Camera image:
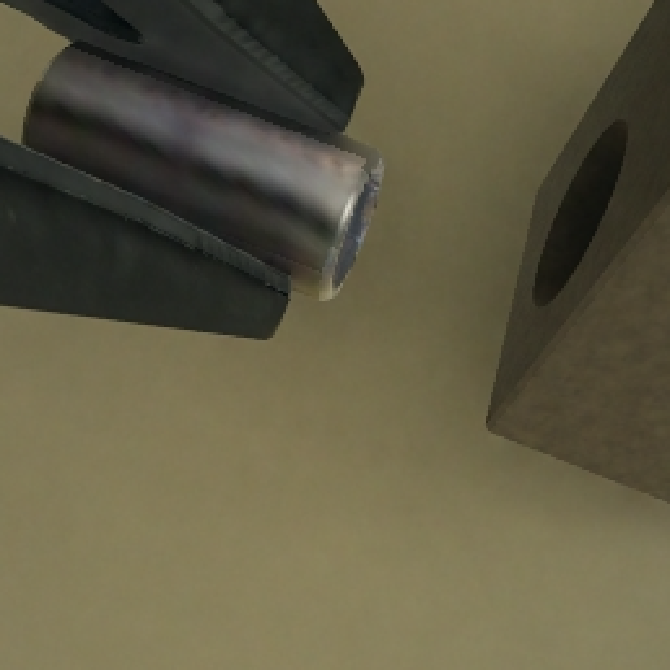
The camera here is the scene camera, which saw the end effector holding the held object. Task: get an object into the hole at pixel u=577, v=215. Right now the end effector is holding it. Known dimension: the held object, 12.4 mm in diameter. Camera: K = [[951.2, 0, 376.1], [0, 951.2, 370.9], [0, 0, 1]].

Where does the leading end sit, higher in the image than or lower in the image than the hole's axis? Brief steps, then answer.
Leading end at (357, 228), hole at (577, 215)
Gap along the axis ≈ 17.1 mm
Pushed straight in, it lands at (560, 312)
Its miss has a component of 96.0 px toward the bottom of the picture
Scale that way ≈ 12.43 px/mm
Offset = 96.0 / 12.43 = 7.7 mm
So: lower
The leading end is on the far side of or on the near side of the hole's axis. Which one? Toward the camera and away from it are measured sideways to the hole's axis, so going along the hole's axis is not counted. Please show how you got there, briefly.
Leading end at (357, 228), hole at (577, 215)
Gap along the axis ≈ 17.1 mm
Pushed straight in, it lands at (560, 312)
Its miss has a component of 24.1 px to the near side
Scale that way ≈ 2.81 px/mm
Offset = 24.1 / 2.81 = 8.6 mm
So: near side
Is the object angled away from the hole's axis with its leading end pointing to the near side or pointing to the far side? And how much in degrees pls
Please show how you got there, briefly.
If it were straight, the object would be seen about 89° from end-on
It's seen about 98° from end-on
Its rear end leans 98 - 89 = 9° to the far side, so its leading end points to the near side
So: near side, 9°
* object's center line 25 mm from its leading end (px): (61, 114)
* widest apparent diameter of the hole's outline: 207 px
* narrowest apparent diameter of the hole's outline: 44 px
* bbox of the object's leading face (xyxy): [326, 150, 387, 304]
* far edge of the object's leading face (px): (368, 228)
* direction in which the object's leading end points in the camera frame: [0.93, 0.37, -0.07]
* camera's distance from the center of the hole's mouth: 8.4 cm
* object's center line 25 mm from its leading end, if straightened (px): (45, 100)
